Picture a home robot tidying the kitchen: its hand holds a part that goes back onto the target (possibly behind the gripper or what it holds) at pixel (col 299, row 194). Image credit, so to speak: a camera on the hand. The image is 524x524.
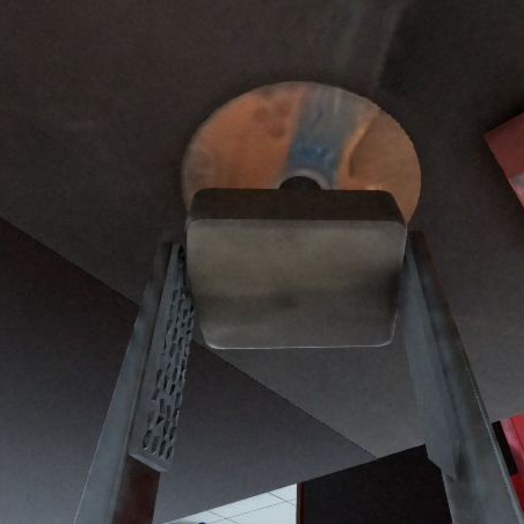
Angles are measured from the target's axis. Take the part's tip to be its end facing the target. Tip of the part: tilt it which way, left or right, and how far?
2° to the right
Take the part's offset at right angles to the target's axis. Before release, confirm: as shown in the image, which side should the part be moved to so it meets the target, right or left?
Right
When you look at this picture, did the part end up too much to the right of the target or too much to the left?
left
